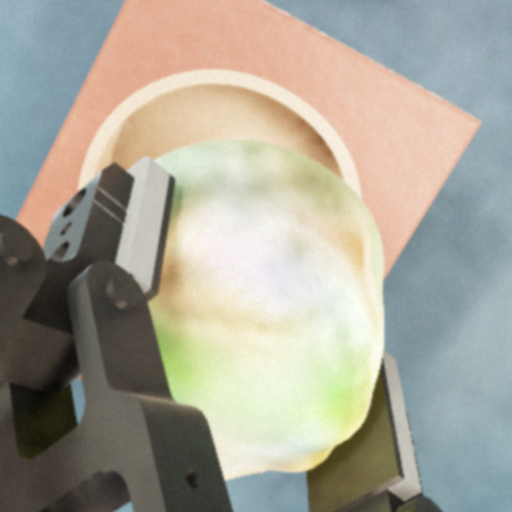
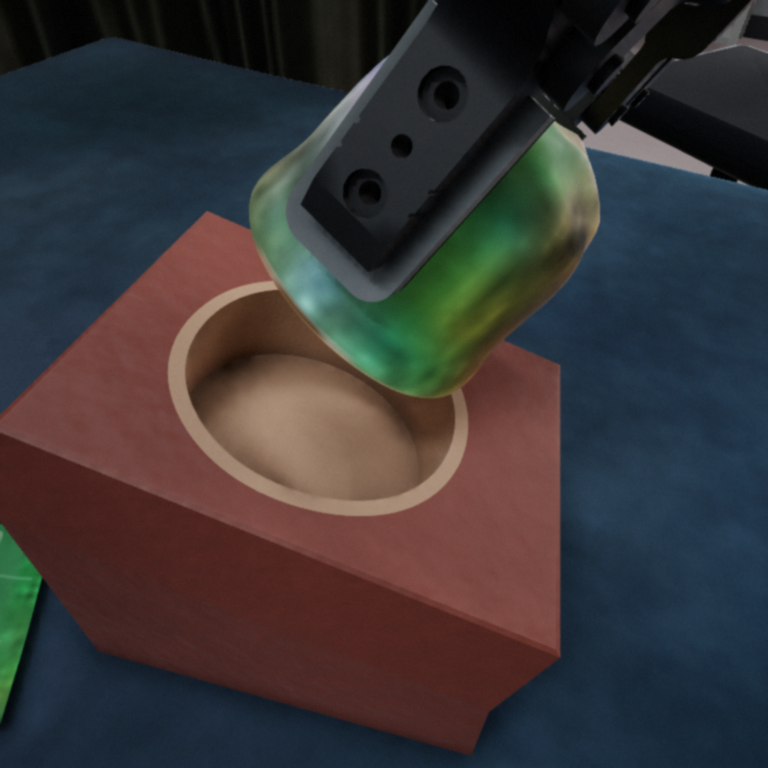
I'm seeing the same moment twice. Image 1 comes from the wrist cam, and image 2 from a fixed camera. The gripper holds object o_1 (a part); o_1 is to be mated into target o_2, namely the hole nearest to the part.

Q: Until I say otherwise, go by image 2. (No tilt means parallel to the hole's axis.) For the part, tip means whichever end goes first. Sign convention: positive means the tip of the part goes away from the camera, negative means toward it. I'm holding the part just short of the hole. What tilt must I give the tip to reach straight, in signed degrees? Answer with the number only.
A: 9
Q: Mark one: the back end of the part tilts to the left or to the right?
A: right
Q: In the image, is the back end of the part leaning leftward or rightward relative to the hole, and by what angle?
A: Rightward, 21°
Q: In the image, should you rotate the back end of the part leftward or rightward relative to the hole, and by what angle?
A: Leftward, 21°
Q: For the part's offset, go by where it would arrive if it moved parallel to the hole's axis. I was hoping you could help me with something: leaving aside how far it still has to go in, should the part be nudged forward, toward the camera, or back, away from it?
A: forward
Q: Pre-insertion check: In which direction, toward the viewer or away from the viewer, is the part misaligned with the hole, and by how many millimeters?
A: Away from the viewer, 7 mm
